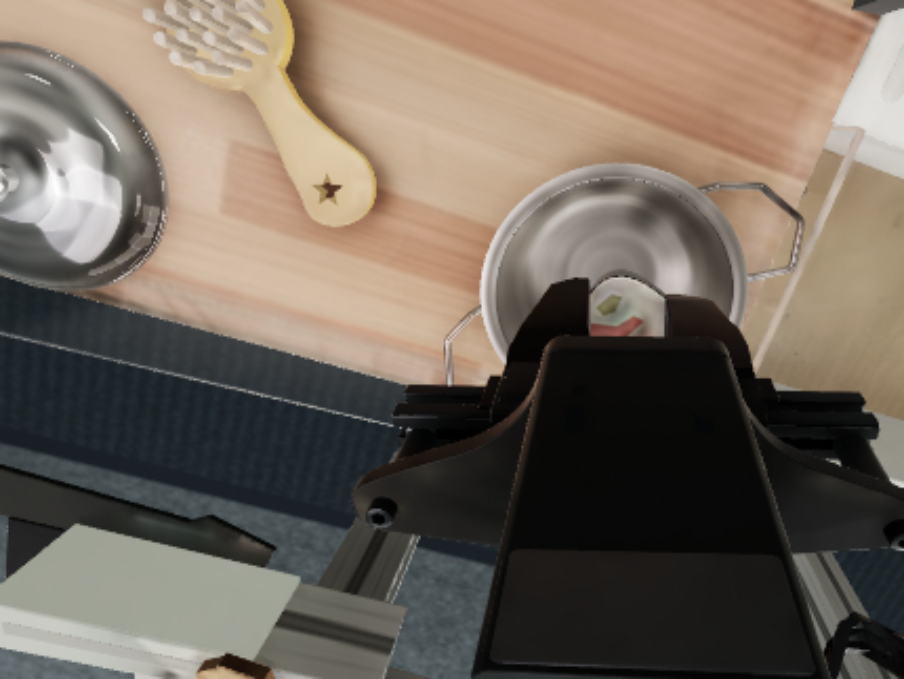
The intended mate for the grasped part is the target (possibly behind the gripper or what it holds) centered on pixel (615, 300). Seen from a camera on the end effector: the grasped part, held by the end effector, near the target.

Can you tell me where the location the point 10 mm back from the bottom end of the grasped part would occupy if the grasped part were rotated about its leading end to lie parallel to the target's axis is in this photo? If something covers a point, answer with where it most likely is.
[625, 338]

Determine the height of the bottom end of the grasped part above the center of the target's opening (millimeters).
23.0

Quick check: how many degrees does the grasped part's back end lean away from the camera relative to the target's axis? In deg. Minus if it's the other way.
-11.9

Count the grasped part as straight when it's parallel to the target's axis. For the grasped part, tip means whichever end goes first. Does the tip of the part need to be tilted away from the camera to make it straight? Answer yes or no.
no

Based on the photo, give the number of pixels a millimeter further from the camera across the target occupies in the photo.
2.6

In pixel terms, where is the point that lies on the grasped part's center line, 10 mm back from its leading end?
[622, 331]

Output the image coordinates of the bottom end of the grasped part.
[622, 325]

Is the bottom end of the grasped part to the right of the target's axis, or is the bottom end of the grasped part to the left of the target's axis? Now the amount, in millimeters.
0.4 mm right

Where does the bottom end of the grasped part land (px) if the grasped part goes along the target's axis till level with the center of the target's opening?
[617, 300]

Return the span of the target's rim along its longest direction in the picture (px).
239

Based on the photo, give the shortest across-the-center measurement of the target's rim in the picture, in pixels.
226
